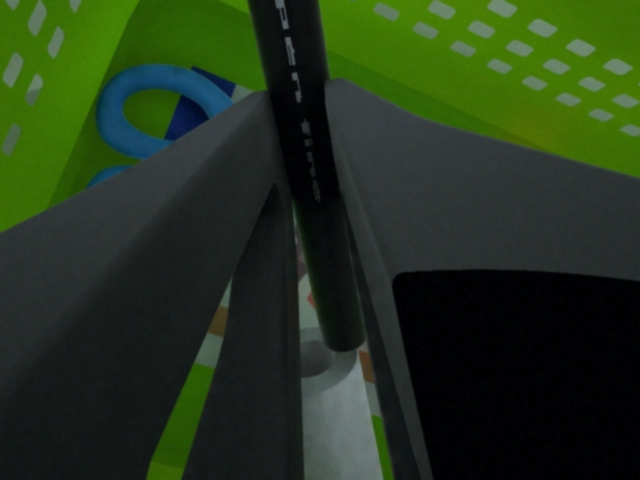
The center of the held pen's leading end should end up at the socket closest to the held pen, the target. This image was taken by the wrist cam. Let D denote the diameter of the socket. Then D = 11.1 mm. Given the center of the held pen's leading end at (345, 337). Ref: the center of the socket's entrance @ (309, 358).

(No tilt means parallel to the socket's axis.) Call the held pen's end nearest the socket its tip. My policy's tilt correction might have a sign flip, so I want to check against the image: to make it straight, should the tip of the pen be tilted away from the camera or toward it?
The tip should be tilted toward the camera.
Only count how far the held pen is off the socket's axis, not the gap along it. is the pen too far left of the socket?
no
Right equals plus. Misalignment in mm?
8.2 mm
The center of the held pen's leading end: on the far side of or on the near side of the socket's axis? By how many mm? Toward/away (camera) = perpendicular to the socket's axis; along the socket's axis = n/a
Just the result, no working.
Near side, 2.1 mm
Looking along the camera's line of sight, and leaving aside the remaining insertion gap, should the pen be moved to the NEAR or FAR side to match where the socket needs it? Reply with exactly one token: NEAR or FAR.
FAR
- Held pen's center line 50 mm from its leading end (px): (300, 96)
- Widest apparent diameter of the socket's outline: 53 px
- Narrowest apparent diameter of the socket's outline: 36 px
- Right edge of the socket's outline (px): (335, 351)
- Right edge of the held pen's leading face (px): (367, 331)
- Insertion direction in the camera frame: [0.19, 0.86, 0.47]
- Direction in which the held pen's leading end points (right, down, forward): [0.16, 0.81, 0.56]
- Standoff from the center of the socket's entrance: 5.0 mm
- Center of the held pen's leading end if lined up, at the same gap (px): (304, 340)
